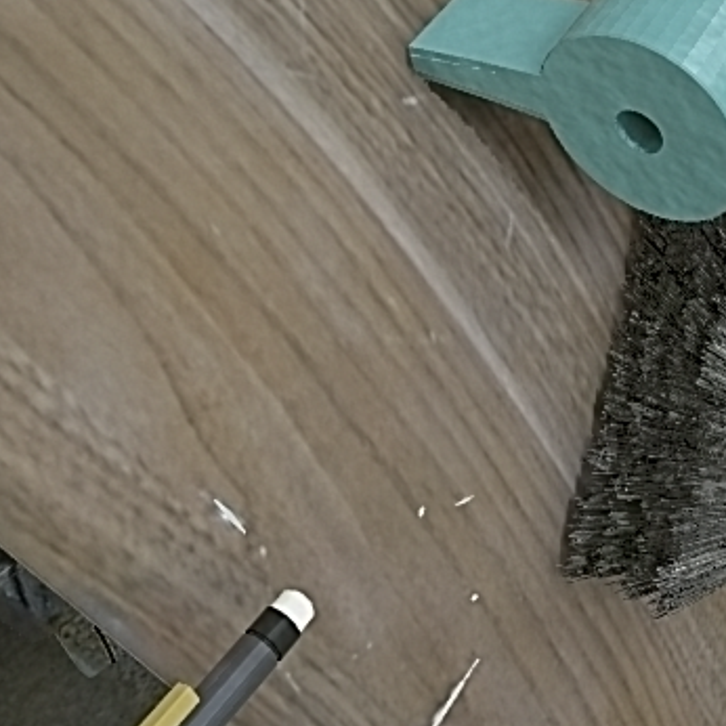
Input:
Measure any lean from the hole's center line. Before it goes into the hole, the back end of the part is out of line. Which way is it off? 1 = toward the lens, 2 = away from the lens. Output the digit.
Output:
1

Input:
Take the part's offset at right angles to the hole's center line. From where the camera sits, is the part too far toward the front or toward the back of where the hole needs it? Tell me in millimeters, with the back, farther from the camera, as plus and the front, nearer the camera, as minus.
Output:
+1.7 mm

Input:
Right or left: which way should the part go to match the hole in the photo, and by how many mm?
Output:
Left, 2.3 mm

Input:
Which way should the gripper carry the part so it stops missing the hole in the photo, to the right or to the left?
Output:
It should carry it to the left.

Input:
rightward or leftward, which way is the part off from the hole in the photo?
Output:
rightward
